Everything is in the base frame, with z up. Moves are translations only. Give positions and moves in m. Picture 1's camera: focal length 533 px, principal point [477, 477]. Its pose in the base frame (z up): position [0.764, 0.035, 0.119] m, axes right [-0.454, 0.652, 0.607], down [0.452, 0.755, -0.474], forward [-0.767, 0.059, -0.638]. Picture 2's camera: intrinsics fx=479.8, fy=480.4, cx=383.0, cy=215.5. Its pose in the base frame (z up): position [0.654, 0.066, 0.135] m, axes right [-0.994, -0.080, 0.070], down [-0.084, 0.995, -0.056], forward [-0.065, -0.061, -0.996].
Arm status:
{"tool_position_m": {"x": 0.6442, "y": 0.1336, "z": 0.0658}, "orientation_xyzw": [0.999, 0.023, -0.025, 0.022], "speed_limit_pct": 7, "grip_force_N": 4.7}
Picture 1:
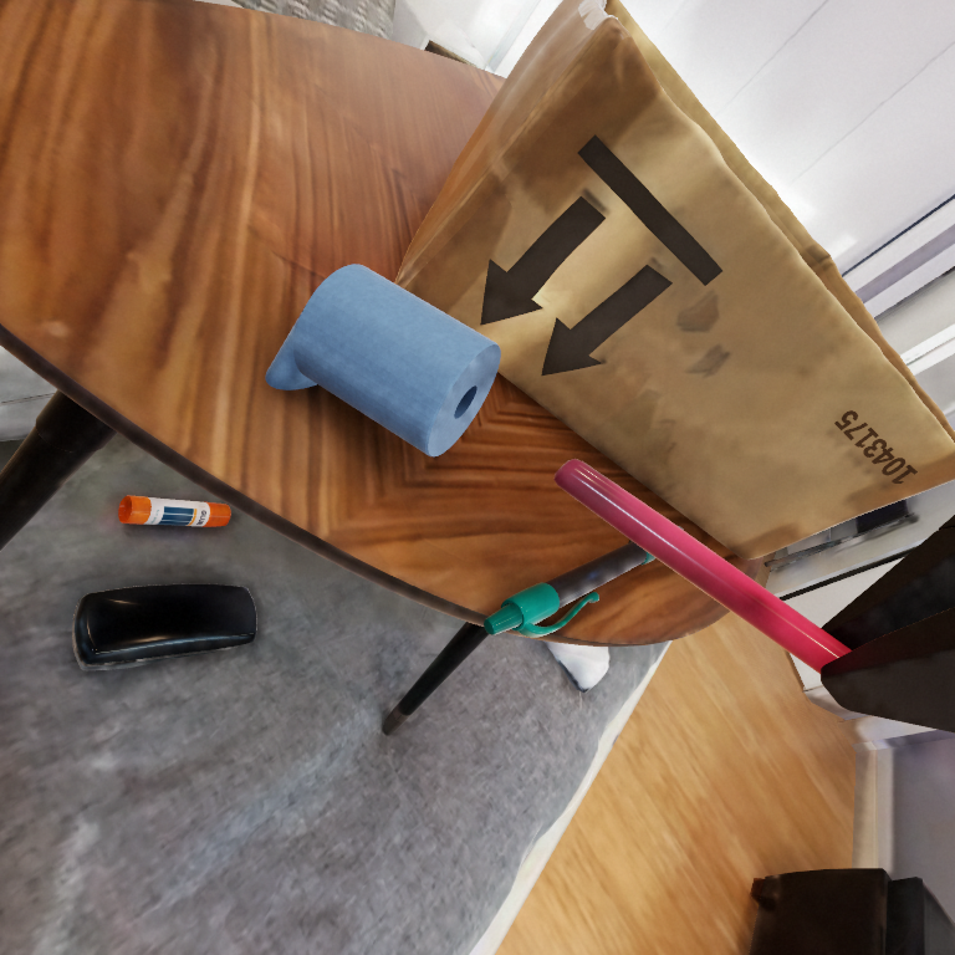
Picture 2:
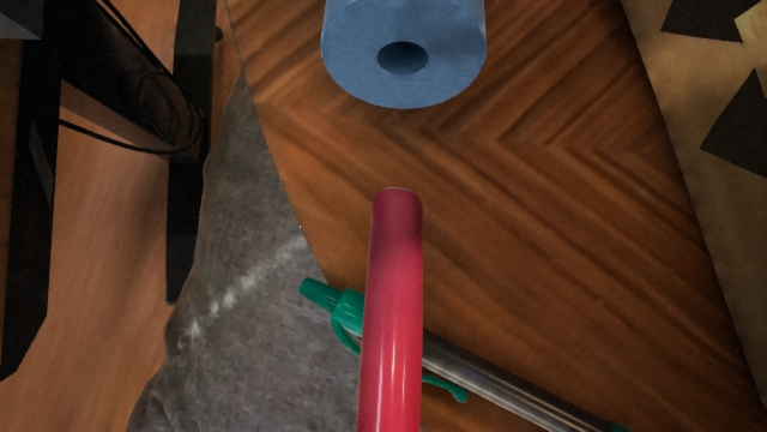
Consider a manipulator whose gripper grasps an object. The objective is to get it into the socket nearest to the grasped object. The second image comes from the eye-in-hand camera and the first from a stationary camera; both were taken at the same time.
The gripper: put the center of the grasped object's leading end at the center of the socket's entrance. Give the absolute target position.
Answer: {"x": 0.6446, "y": 0.1044, "z": 0.0568}
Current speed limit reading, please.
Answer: 7%
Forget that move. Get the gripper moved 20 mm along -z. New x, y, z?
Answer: {"x": 0.6442, "y": 0.1336, "z": 0.0458}
